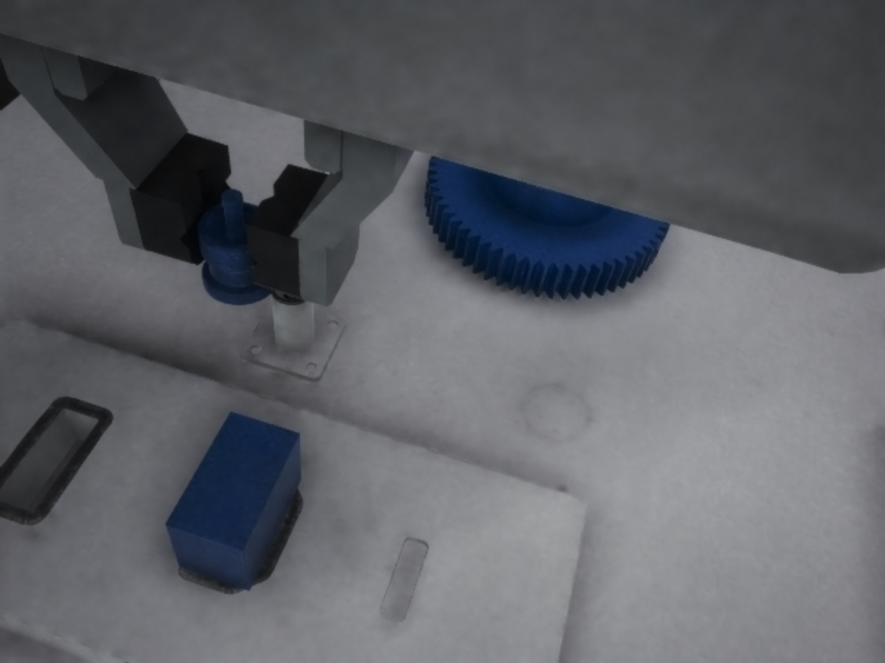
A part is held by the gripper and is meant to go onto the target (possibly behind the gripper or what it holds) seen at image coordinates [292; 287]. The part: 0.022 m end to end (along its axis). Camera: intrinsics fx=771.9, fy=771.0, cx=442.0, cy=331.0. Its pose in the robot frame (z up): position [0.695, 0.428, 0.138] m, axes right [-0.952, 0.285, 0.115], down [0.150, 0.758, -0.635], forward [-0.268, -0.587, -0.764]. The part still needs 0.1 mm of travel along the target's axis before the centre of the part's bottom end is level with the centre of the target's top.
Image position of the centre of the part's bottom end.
[241, 280]

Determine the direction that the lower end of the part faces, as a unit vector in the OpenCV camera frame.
[-0.12, 0.63, 0.76]

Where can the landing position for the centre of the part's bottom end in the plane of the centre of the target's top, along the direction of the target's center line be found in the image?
[241, 280]

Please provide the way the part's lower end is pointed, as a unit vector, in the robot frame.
[0.00, 0.00, -1.00]

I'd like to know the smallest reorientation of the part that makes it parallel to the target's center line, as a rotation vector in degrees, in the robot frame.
[0, 0, 0]

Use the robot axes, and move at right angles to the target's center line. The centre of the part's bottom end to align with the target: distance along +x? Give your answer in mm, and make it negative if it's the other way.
-9.4

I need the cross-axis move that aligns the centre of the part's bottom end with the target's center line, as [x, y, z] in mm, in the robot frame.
[-9.4, 3.6, 0.0]

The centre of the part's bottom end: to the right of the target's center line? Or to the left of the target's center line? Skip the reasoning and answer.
Left

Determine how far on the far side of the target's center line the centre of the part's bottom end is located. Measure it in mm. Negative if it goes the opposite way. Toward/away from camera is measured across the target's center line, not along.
+2.8

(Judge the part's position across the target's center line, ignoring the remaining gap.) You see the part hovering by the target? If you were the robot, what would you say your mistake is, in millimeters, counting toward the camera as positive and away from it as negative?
-2.8 mm
